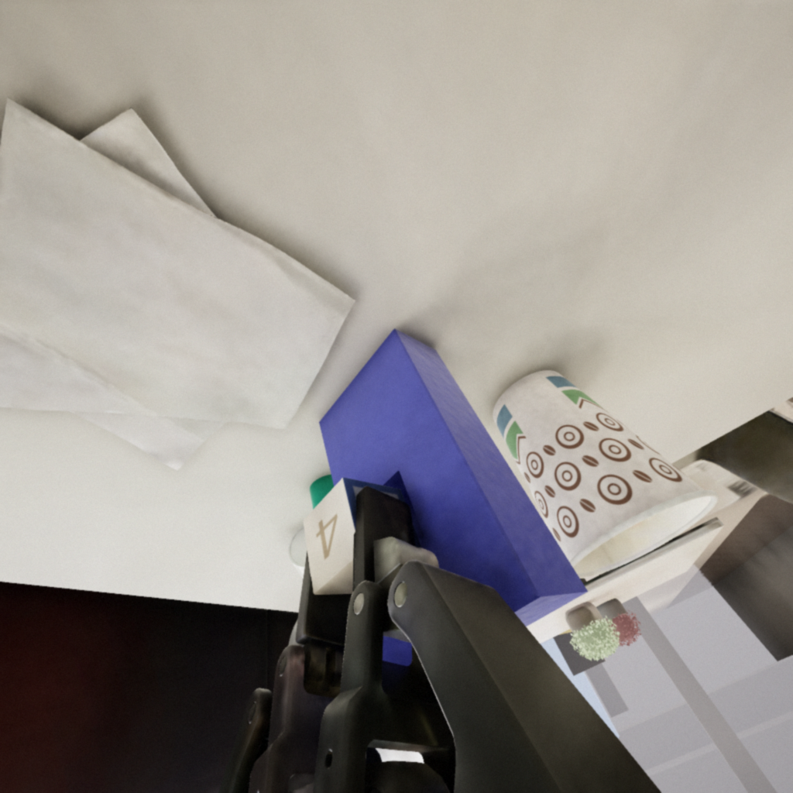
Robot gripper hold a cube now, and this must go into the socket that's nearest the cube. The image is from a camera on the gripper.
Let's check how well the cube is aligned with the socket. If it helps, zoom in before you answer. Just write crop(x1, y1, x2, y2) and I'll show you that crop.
crop(280, 430, 550, 700)
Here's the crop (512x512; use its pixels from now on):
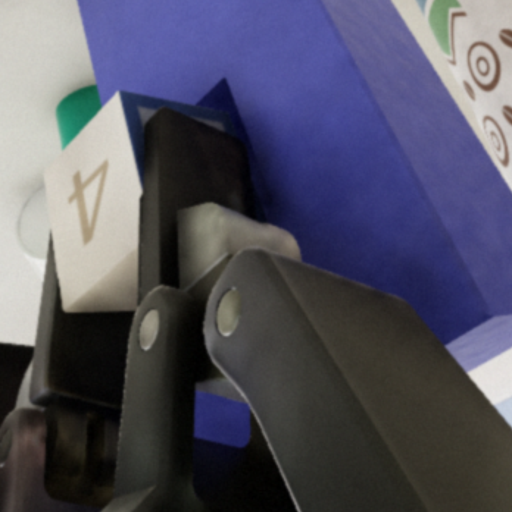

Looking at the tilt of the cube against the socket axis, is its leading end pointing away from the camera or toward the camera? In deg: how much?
Toward, 0.7°

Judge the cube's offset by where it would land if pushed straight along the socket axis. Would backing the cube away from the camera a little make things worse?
No

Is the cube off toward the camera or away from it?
toward

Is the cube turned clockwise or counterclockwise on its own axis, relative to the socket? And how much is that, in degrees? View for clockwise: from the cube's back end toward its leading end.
Counterclockwise, 0.5°

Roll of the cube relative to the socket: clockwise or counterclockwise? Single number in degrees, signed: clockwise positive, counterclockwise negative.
-0.5

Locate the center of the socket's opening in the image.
[204, 174]

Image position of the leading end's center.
[207, 208]

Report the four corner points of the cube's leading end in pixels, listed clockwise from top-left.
[153, 183], [229, 110], [275, 239], [185, 311]

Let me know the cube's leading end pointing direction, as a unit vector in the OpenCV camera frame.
[0.74, 0.30, 0.60]

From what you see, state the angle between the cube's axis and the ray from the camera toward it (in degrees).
48.8°

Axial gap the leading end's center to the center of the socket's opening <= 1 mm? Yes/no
Yes

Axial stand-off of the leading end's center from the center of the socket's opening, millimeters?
1 mm

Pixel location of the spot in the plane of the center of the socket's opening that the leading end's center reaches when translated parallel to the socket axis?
[210, 208]
